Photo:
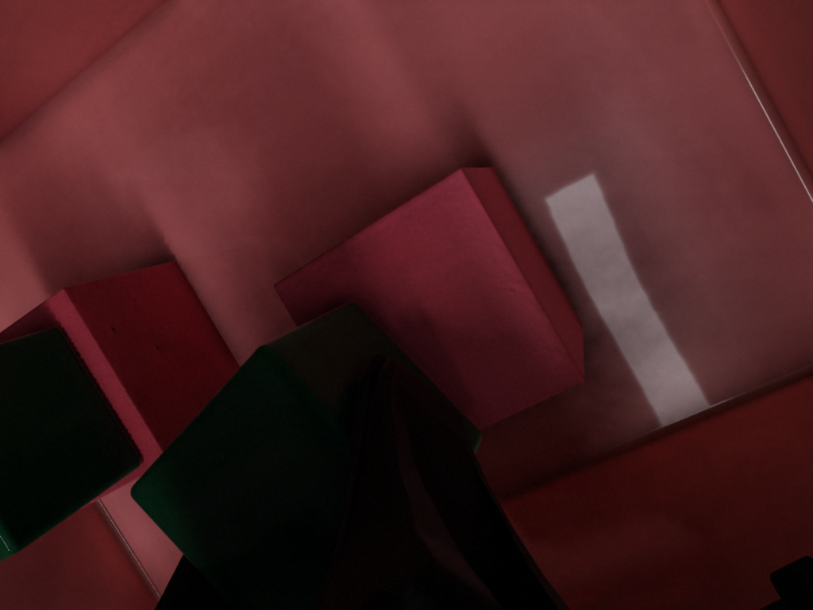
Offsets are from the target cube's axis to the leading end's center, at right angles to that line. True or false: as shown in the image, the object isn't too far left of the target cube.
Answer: False

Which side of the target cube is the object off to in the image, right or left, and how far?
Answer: Left, 16.0 mm

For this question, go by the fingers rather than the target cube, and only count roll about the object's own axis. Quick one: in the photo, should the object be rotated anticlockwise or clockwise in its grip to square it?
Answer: It should be rotated clockwise in its grip.

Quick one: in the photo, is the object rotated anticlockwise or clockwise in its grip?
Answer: It's rotated anticlockwise in its grip.

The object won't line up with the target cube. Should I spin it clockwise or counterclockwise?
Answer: Spin it 15° clockwise.

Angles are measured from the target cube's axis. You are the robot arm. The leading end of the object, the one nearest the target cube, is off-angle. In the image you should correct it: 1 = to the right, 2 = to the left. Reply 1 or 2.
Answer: 2

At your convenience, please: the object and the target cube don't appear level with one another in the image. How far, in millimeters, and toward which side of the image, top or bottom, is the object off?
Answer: Toward the bottom, 25.4 mm

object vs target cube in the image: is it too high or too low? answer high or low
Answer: low

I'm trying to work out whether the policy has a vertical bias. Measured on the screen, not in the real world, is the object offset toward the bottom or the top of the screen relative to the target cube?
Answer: Bottom
